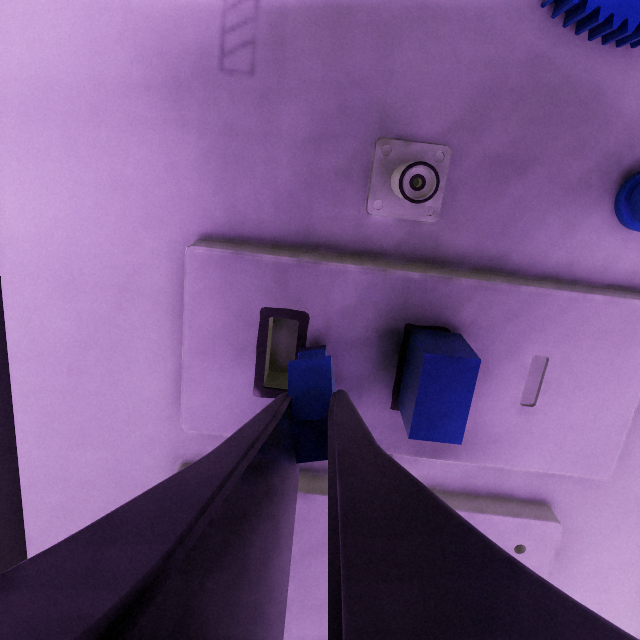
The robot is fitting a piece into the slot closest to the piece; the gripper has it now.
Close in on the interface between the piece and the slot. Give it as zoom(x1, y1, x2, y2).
zoom(220, 250, 420, 450)
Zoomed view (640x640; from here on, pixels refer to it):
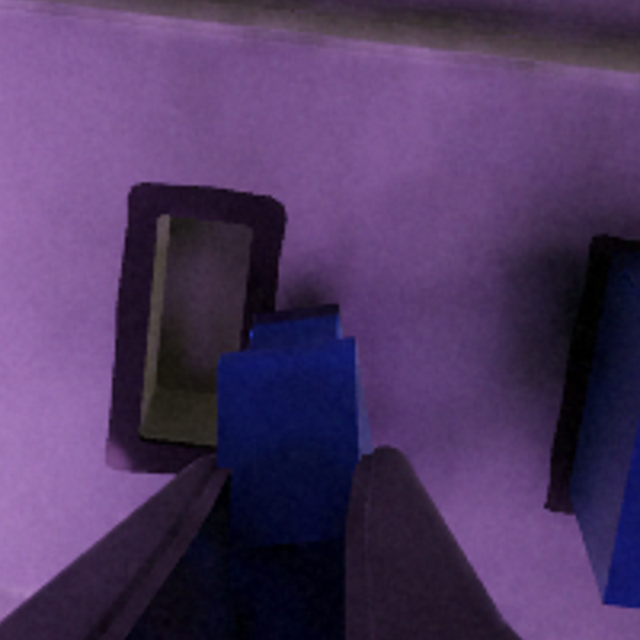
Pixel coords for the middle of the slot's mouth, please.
(193, 336)
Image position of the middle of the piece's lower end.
(315, 415)
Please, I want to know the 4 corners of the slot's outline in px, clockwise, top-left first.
(156, 213), (254, 224), (229, 453), (136, 442)
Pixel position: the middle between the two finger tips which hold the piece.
(298, 496)
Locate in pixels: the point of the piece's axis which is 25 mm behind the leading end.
(302, 602)
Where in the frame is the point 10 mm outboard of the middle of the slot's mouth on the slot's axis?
(179, 388)
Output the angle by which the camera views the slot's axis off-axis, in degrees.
23°
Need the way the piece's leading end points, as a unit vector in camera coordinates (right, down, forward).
[0.03, -0.34, 0.94]
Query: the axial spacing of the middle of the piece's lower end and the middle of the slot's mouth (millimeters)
2 mm
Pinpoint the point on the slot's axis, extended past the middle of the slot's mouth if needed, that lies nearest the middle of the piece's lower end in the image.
(190, 348)
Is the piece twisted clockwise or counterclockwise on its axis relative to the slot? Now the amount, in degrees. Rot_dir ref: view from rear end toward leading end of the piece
counterclockwise, 16°
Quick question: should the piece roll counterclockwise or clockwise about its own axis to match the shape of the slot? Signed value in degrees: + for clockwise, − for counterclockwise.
16
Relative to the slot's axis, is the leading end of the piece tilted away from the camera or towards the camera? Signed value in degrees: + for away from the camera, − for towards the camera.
-2
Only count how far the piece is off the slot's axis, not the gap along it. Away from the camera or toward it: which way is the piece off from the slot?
away
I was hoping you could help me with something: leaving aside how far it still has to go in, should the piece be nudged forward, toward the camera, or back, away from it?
forward
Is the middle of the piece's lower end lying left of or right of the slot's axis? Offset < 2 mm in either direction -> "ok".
right
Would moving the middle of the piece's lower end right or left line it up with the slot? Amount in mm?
left, 10 mm
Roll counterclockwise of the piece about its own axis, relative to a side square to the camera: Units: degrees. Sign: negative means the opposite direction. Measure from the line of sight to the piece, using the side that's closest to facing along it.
13
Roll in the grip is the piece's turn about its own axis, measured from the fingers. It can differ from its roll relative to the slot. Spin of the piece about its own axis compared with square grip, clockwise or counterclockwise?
counterclockwise
